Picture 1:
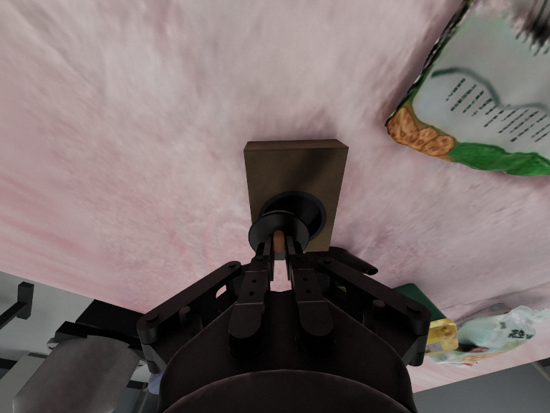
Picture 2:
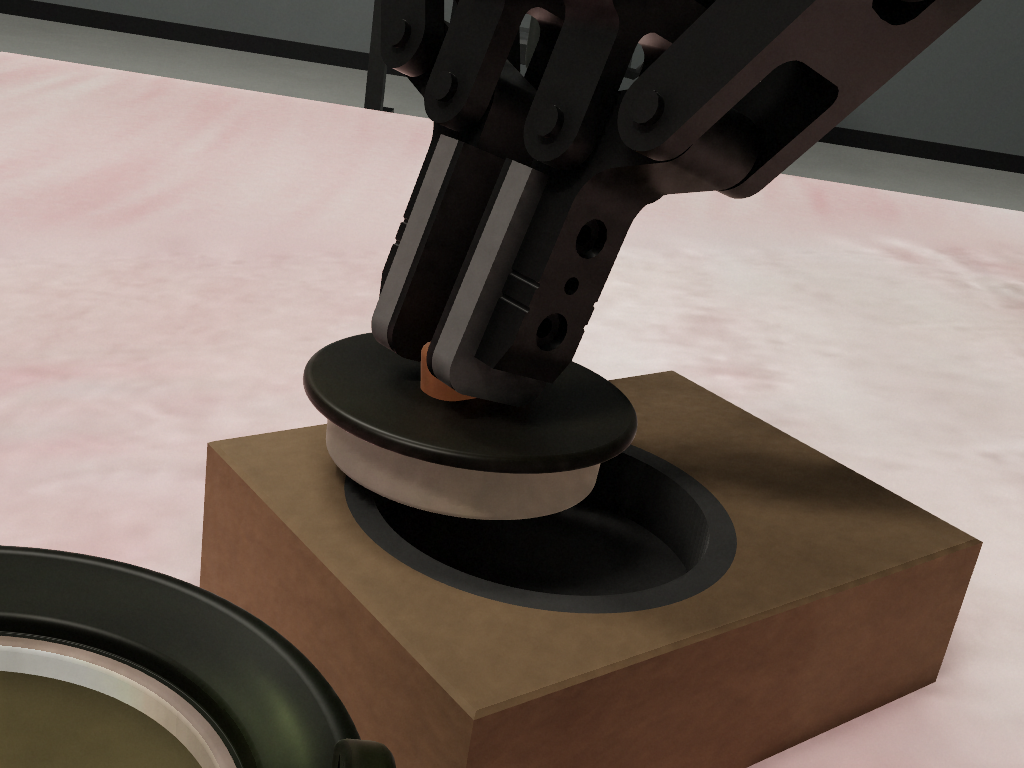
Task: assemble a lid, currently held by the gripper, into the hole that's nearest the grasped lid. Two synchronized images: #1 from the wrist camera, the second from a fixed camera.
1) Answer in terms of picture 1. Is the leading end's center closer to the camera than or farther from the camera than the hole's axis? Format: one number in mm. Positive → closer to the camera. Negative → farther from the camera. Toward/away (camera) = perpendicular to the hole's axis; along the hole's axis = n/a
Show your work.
Picture 1: leading end at [278, 230], hole at [292, 221]
Picture 2: leading end at [461, 456], hole at [541, 501]
Let g be the gap along the axis, d the offset away from picture 1's camera, and s the offset to the right in picture 1
s ≈ -14.8 mm
In picture 1 it looks 6.7 mm out along the axis: 0.61 g + 0.79 d + 0.05 s = 6.7
In picture 2 it looks 5.4 mm out along the axis: 0.89 g - 0.34 d - 0.31 s = 5.4
Solving: g = 3.5 mm, d = 6.7 mm
Answer: -6.7
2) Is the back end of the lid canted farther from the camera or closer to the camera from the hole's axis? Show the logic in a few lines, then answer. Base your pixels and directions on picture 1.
If it were straight, the lid would be seen about 40° from end-on
It's seen about 38° from end-on
Its back end leans 40 - 38 = 2° closer to the camera, so its leading end points farther from the camera
Answer: Closer
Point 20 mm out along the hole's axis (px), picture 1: [294, 234]
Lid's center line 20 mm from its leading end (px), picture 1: [279, 243]
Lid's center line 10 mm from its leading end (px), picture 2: [470, 405]
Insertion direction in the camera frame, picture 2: [-0.15, 0.91, 0.38]
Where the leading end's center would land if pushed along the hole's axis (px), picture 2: [459, 473]
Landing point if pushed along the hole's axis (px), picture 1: [278, 228]
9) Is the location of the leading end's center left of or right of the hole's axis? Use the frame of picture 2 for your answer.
Left
